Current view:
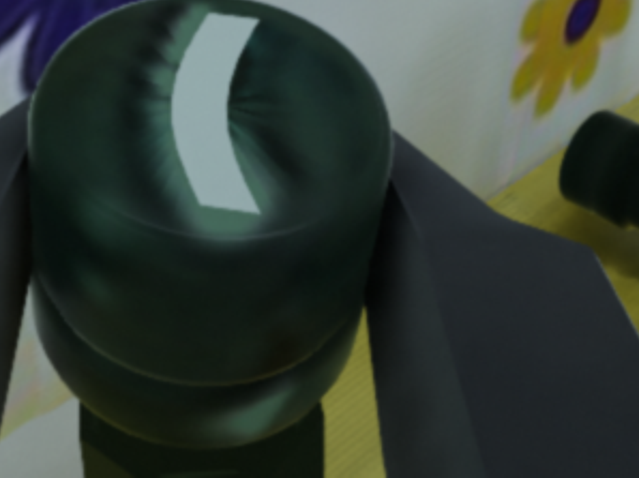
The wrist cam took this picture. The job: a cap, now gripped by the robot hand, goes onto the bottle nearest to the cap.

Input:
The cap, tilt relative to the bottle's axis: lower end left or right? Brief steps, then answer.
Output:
Lower end at (192, 304)
20 mm back along its center line: (204, 171)
If it were straight, that would be at (182, 137)
The difference has a component of 20.0 px right
At about 11.15 px/mm, that's 20.0 / 11.15 = 1.8 mm
Its rear end leans asin(1.8 / 20) = 5° that way, so its lower end points left
=> left
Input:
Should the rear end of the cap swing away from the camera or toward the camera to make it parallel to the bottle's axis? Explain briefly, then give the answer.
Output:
If it were straight, the cap would be seen about 47° from end-on
It's seen about 35° from end-on
Its rear end leans 47 - 35 = 12° toward the camera, so its lower end points away from the camera
=> away
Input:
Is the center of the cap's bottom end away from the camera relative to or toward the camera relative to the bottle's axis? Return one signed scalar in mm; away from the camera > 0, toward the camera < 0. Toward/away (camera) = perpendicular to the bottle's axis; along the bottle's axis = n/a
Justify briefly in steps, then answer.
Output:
Lower end at (192, 304), bottle at (196, 387)
Gap along the axis ≈ 11.5 mm
Pushed straight on, it lands at (197, 389)
Its miss has a component of 2.5 px toward the camera
Scale that way ≈ 7.47 px/mm
Offset = 2.5 / 7.47 = 0.3 mm
=> -0.3
